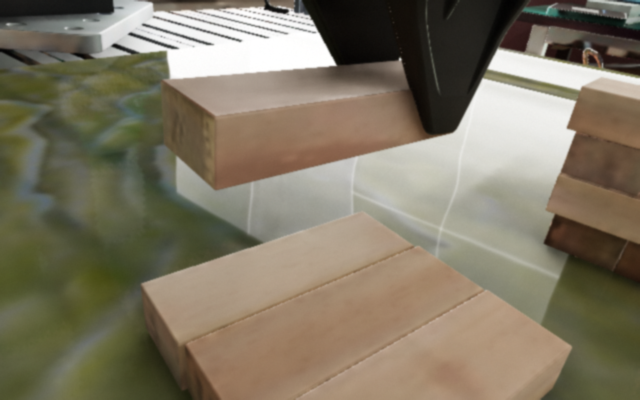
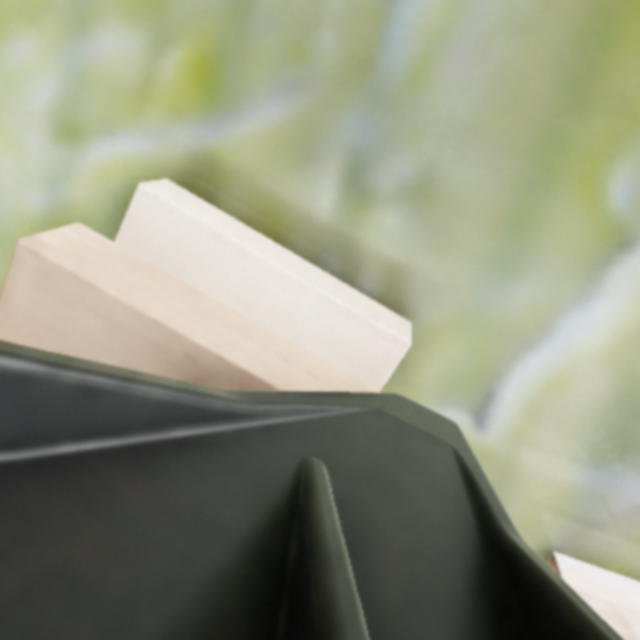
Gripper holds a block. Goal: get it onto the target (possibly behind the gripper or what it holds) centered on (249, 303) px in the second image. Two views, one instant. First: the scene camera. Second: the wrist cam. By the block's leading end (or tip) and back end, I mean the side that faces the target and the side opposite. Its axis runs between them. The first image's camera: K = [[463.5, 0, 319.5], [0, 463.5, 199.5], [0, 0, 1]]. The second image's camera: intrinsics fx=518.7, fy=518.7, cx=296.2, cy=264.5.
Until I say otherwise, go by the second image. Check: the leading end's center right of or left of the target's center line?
Right
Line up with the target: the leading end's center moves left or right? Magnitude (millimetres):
Left, 8.6 mm
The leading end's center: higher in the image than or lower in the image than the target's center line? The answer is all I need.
Lower
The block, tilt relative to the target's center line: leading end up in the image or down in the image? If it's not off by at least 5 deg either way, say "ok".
ok
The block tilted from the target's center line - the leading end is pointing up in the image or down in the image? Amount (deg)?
Up, 1 deg
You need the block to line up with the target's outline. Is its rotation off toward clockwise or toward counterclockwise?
It's off toward counterclockwise.
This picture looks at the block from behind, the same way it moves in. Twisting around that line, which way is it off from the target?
Counterclockwise.
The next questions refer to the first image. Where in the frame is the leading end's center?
x=326, y=138
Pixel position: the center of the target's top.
x=291, y=262
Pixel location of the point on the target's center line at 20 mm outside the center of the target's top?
x=296, y=199
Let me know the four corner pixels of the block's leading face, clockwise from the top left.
x=163, y=145, x=392, y=106, x=454, y=133, x=214, y=191
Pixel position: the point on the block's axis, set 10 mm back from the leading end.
x=330, y=100
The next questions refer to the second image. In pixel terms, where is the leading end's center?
x=237, y=381
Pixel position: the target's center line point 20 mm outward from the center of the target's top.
x=220, y=332
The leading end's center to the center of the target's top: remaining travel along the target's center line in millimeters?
34.6 mm
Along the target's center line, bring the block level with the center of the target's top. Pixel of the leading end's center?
x=284, y=317
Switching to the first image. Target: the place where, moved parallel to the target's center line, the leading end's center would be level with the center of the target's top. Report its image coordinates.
x=314, y=250
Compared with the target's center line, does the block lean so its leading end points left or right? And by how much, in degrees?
Left, 1 deg
